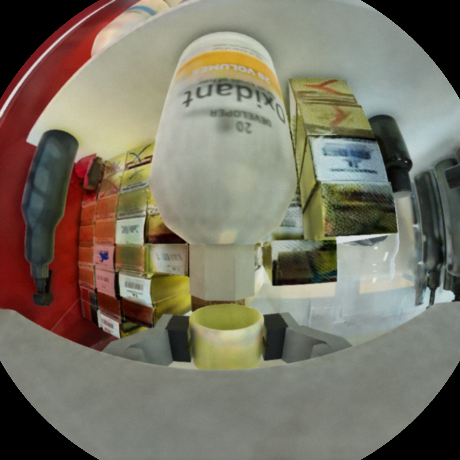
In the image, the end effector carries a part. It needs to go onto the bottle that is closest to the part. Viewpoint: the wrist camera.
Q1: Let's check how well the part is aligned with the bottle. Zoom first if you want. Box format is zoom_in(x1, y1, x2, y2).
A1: zoom_in(150, 260, 300, 410)
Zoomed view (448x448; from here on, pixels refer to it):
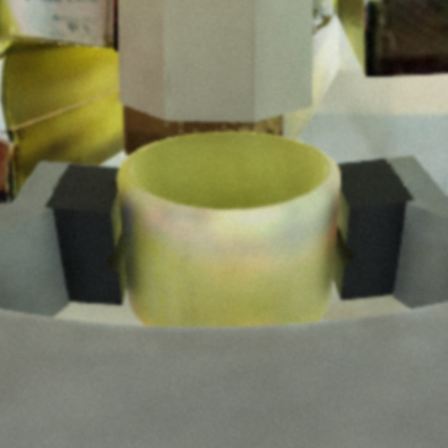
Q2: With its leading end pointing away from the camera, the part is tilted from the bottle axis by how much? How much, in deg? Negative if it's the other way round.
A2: -2.9
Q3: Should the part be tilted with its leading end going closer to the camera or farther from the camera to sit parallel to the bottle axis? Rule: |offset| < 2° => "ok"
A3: farther
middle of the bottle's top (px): (217, 98)
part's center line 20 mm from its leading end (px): (229, 271)
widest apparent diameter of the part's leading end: 224 px
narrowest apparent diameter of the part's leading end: 87 px
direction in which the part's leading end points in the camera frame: [0.00, -1.00, 0.07]
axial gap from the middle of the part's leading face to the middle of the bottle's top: 11 mm
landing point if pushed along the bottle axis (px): (228, 95)
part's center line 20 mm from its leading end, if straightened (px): (229, 274)
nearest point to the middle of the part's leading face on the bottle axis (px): (218, 168)
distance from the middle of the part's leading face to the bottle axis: 2 mm
